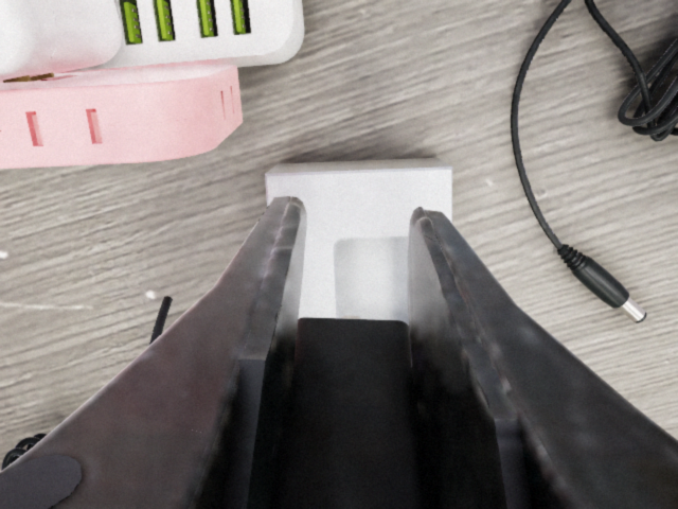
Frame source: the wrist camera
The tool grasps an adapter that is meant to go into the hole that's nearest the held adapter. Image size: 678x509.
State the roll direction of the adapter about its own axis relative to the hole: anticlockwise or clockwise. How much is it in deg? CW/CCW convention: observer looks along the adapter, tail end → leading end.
Clockwise, 3.8 degrees

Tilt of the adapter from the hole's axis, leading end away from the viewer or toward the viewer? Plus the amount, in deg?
Toward, 13.7 degrees

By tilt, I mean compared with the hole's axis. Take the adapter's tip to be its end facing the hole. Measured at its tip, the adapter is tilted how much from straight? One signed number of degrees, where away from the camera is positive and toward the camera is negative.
-13.7°

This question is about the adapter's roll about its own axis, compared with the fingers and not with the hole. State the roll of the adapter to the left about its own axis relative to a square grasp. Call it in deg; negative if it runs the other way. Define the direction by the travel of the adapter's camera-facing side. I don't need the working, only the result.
1.0

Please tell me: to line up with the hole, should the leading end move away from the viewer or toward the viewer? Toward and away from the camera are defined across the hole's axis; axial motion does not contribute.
Away

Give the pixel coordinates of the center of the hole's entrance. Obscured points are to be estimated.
(382, 296)

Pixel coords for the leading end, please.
(350, 338)

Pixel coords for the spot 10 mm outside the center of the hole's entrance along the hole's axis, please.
(384, 307)

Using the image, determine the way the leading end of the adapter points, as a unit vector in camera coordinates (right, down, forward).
[0.03, -0.46, 0.89]

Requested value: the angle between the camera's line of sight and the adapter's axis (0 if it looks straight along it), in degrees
35.7 degrees

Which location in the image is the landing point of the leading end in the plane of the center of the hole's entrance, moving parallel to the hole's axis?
(351, 295)

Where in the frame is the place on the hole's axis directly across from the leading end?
(389, 340)

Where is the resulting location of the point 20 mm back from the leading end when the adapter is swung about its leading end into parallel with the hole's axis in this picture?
(349, 372)

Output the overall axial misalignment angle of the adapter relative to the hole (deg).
13.7 degrees
